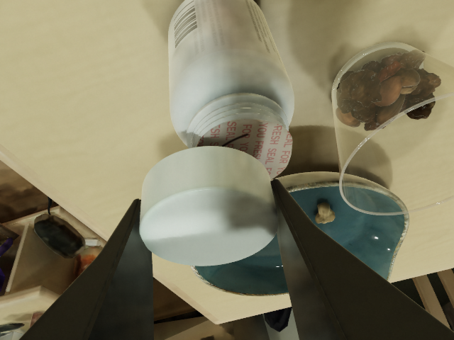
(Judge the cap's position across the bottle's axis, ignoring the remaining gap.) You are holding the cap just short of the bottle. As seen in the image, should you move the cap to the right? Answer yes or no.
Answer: Yes

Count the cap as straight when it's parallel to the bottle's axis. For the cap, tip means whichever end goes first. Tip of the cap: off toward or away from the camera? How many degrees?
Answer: Away, 2°

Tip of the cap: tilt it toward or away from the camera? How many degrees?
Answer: Toward, 2°

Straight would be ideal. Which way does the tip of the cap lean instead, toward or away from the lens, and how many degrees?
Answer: Away from the lens, 2°

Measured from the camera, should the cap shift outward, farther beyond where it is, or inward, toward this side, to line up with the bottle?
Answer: Inward
